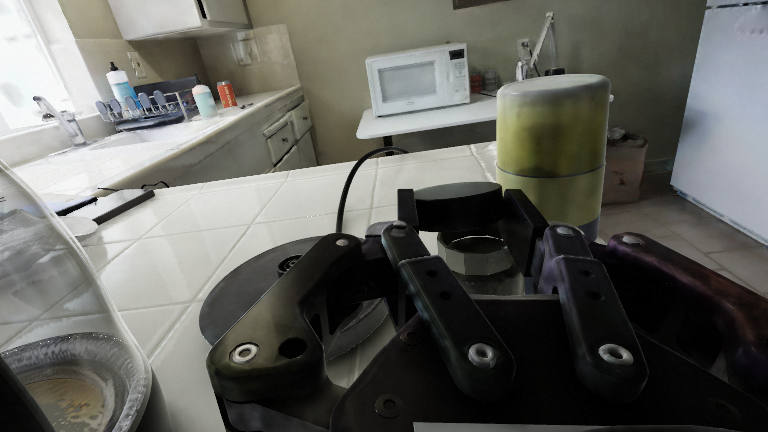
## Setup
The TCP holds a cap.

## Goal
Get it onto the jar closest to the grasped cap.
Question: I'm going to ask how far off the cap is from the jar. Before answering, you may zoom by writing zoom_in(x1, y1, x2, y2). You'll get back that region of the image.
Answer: zoom_in(330, 120, 560, 350)
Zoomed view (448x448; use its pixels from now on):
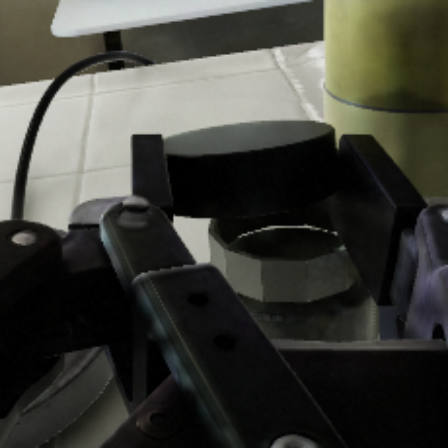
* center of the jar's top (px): (286, 220)
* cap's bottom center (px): (243, 194)
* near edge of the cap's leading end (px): (241, 219)
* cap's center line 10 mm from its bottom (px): (239, 153)
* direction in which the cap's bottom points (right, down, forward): [0.14, 0.97, 0.21]
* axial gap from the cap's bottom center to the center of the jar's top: 9 mm
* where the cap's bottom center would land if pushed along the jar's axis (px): (246, 227)
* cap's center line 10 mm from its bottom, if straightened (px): (240, 156)

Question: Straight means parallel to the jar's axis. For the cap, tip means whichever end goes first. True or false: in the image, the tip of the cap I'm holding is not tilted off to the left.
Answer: True

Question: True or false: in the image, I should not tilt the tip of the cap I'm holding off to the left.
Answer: False

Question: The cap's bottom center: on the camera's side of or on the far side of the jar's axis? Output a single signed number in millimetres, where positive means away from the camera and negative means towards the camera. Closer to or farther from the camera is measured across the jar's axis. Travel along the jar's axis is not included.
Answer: -3

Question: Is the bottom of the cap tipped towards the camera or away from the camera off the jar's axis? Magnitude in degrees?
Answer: 13° towards

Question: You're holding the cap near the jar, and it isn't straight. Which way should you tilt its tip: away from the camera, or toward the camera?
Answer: away
